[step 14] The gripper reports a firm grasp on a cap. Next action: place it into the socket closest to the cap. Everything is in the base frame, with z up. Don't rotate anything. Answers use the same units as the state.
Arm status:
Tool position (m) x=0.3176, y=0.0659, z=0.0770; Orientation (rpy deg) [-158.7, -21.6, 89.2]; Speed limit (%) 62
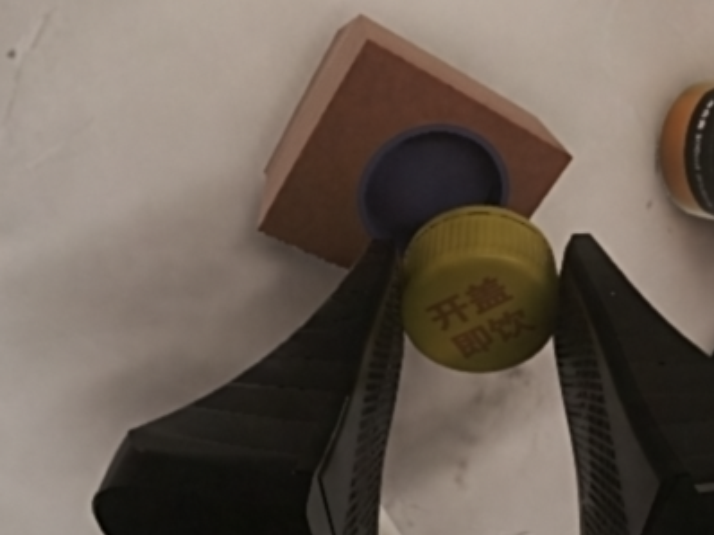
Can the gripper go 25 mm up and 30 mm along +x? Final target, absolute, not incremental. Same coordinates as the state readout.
x=0.3476, y=0.0659, z=0.1020
